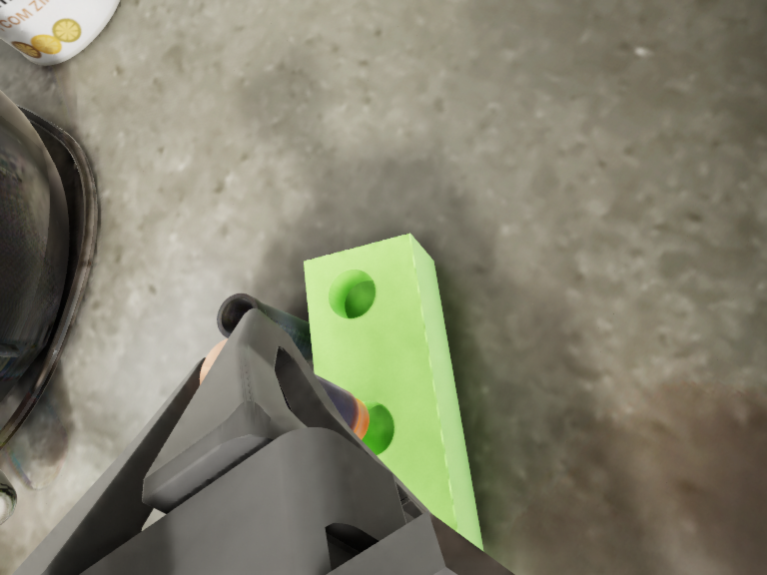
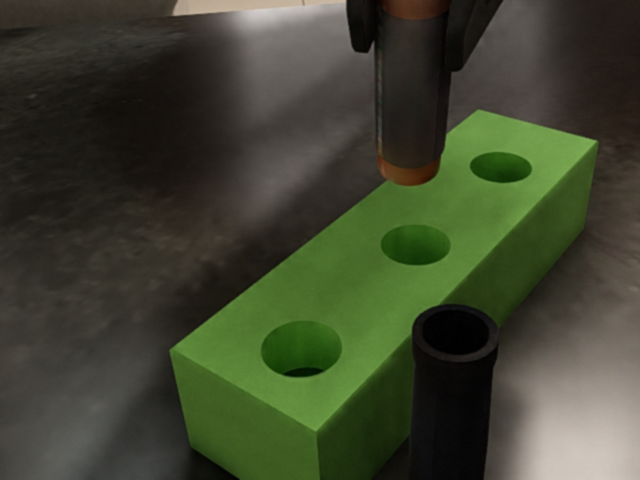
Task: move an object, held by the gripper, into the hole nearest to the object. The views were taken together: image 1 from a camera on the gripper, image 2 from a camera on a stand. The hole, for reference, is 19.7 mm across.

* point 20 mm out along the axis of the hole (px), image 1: [346, 425]
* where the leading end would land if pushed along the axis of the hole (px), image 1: [374, 426]
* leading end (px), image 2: [408, 165]
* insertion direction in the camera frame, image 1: [0.33, 0.26, 0.91]
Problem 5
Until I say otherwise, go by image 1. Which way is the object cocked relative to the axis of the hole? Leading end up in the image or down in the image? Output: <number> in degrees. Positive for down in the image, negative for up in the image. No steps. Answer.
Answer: 9
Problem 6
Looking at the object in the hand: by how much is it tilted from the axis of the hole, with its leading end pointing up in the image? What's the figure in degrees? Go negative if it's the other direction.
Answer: -9
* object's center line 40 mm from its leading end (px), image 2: [414, 39]
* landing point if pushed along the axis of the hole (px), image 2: [407, 241]
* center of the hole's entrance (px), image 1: [368, 428]
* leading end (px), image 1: [347, 423]
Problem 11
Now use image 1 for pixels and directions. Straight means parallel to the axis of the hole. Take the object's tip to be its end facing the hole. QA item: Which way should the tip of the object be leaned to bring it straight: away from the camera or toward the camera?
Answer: The tip should be leaned 12° away from the camera.
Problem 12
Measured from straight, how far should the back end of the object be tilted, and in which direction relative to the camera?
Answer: 12°, toward the camera
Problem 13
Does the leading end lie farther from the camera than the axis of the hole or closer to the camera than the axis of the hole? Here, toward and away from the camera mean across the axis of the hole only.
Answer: closer
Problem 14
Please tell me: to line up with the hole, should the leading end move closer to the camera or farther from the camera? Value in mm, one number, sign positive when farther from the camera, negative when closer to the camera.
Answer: 2.4
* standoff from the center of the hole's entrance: 25.1 mm
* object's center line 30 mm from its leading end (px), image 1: [291, 398]
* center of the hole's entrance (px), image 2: [415, 244]
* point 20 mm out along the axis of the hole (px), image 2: [417, 183]
